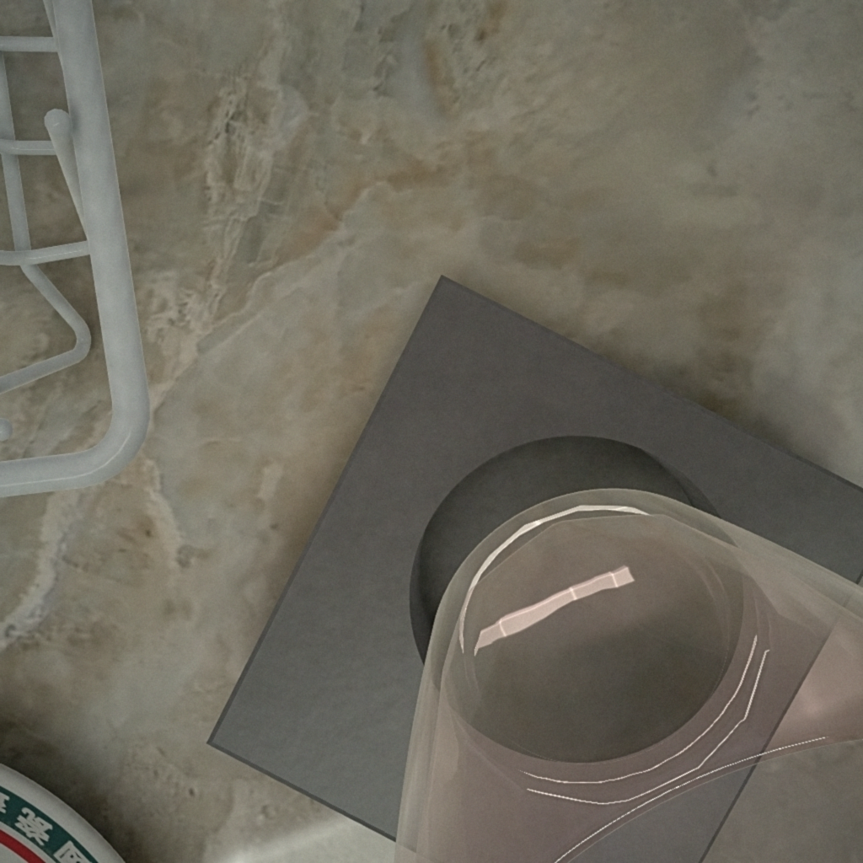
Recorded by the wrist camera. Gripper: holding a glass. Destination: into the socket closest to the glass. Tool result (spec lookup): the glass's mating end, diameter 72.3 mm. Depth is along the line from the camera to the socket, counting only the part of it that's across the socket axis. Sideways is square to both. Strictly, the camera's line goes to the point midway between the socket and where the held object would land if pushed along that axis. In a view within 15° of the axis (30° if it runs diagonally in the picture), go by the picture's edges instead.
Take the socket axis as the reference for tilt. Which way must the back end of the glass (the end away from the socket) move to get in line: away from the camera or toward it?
Toward it
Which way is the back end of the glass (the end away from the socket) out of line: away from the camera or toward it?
Away from the camera
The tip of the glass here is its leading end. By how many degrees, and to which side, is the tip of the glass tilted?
2.7° to the left
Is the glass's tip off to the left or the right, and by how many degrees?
The left, 2.7°
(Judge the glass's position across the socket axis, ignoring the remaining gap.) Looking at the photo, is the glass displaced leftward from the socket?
No
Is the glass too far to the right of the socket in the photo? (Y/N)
Y
